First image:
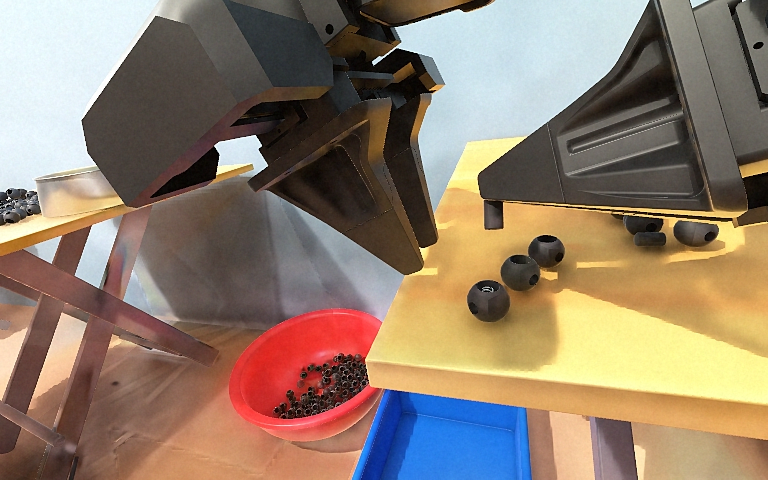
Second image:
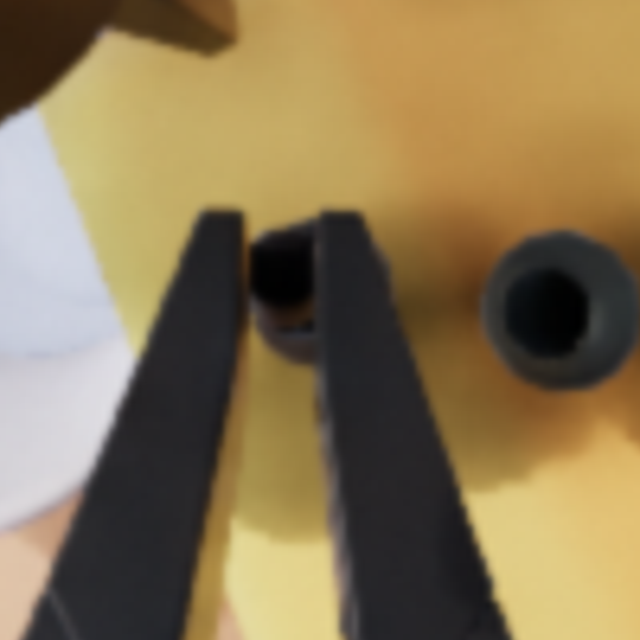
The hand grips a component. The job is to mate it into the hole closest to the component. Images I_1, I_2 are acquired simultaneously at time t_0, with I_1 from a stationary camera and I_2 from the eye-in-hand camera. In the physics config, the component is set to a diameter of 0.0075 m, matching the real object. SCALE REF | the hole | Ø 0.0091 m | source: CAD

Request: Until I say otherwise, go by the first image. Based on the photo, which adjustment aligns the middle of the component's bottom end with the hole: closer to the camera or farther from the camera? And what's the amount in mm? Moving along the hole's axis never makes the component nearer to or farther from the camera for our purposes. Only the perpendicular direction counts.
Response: Closer, 8.1 mm

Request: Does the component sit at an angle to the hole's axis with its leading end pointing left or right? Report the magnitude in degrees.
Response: Right, 1 degree

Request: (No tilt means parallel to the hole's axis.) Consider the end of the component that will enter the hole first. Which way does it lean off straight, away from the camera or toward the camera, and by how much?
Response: Toward the camera, 25°

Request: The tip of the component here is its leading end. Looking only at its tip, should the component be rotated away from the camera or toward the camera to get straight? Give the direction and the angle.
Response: Away from the camera, 25°

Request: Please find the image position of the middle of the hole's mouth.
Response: (488, 286)

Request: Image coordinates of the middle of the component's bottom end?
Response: (493, 229)

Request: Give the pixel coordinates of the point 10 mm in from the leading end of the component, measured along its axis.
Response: (493, 205)

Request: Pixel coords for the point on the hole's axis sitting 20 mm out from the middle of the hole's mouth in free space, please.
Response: (487, 242)

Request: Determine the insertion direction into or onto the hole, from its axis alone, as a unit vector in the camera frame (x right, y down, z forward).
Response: [0.13, 0.92, 0.38]

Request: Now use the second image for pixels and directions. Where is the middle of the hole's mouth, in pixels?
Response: (296, 294)

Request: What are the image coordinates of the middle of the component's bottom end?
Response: (286, 290)

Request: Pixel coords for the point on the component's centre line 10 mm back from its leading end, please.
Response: (284, 272)

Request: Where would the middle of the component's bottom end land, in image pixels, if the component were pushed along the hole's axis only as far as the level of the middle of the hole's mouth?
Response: (365, 285)

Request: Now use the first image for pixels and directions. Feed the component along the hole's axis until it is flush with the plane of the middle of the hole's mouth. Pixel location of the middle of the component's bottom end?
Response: (494, 276)

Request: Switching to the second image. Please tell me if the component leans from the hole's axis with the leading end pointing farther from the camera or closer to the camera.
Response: Farther

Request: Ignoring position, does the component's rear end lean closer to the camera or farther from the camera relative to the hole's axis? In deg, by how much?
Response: Closer, 23 degrees
